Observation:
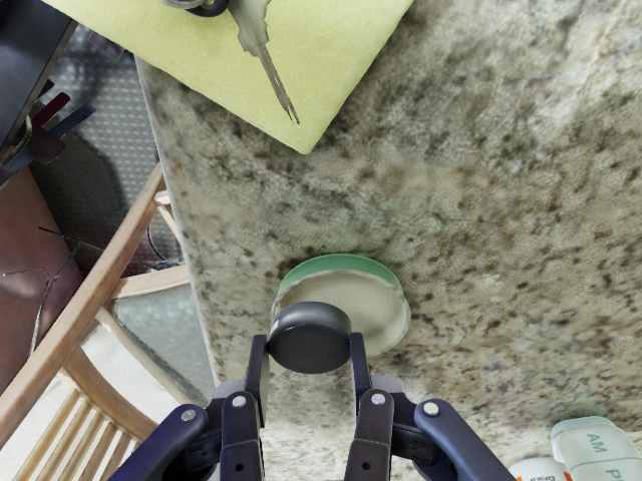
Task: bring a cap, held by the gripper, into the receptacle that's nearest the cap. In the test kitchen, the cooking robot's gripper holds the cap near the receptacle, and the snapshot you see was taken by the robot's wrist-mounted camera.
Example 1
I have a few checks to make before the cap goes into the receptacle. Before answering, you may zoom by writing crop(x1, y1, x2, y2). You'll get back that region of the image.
crop(180, 150, 480, 450)
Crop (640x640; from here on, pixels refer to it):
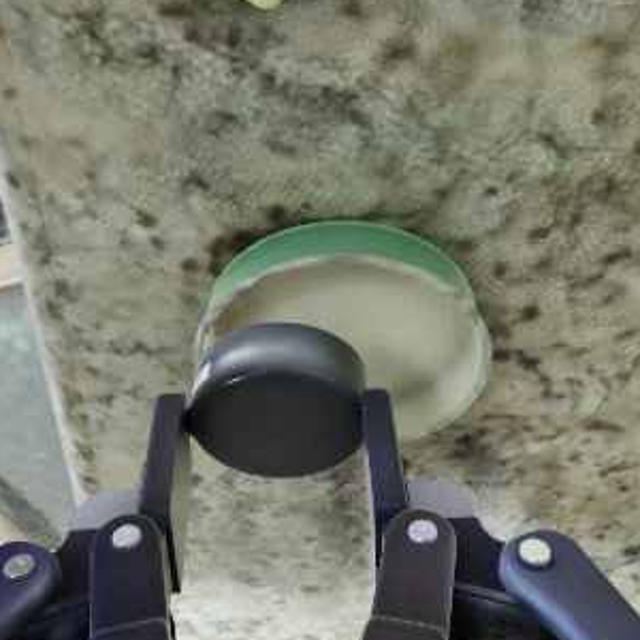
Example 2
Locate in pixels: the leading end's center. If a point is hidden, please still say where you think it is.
[281, 379]
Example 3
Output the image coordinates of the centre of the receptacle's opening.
[342, 366]
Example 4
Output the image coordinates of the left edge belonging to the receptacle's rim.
[202, 362]
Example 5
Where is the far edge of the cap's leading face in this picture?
[282, 431]
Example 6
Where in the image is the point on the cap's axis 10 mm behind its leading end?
[280, 415]
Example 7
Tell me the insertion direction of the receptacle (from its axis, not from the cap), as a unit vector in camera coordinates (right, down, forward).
[0.03, -0.63, 0.78]
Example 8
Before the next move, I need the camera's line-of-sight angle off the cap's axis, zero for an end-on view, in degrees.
52°
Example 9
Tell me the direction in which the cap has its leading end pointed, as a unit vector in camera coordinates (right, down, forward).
[0.01, -0.63, 0.78]
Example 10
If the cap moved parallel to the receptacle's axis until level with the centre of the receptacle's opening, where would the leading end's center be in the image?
[284, 339]
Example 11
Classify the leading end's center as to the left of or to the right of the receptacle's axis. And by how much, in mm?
Left, 15 mm
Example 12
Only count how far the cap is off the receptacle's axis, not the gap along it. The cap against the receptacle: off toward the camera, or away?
toward the camera
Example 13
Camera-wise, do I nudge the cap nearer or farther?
farther
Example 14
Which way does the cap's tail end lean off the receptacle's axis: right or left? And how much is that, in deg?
Right, 1°
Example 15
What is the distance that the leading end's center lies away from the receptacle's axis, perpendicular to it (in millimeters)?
17 mm
